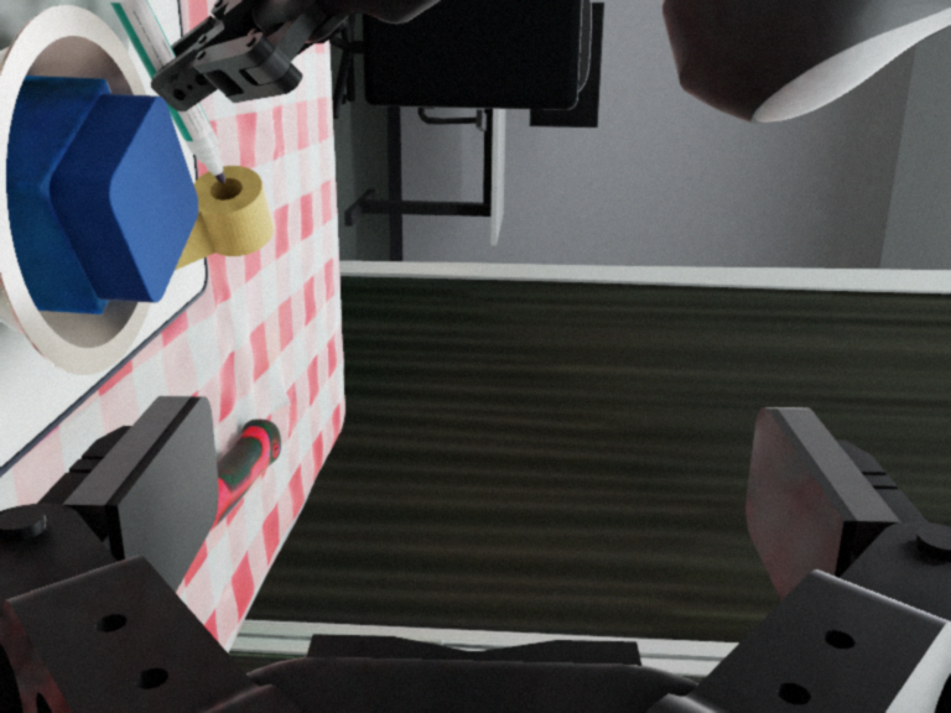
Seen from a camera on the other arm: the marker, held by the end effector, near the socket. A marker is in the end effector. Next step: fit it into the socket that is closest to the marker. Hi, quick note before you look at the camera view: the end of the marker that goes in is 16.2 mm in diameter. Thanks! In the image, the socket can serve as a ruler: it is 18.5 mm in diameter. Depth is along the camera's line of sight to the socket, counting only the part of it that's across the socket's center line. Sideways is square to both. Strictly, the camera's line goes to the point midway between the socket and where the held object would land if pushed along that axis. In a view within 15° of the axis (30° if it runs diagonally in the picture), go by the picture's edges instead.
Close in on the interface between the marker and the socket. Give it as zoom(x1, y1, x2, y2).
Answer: zoom(170, 70, 330, 230)
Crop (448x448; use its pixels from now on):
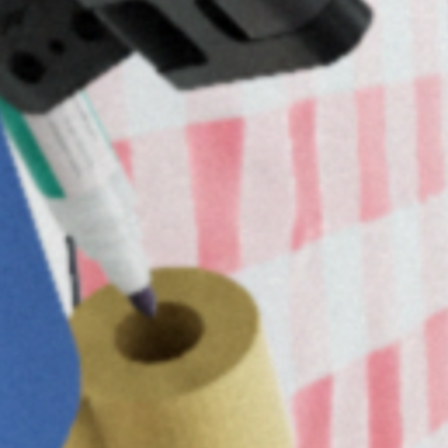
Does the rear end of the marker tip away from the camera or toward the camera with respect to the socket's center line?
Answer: Away
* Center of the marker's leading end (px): (152, 315)
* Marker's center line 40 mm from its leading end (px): (68, 155)
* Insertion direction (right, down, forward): [0.03, 0.62, 0.79]
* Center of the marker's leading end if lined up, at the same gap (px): (153, 314)
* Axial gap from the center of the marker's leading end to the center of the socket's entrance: 5 mm
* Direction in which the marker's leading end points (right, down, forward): [0.20, 0.62, 0.76]
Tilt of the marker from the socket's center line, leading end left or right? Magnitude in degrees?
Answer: Right, 8°
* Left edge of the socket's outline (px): (113, 344)
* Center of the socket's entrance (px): (158, 332)
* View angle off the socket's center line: 50°
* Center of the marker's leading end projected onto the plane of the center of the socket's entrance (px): (157, 333)
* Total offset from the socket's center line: 0 mm
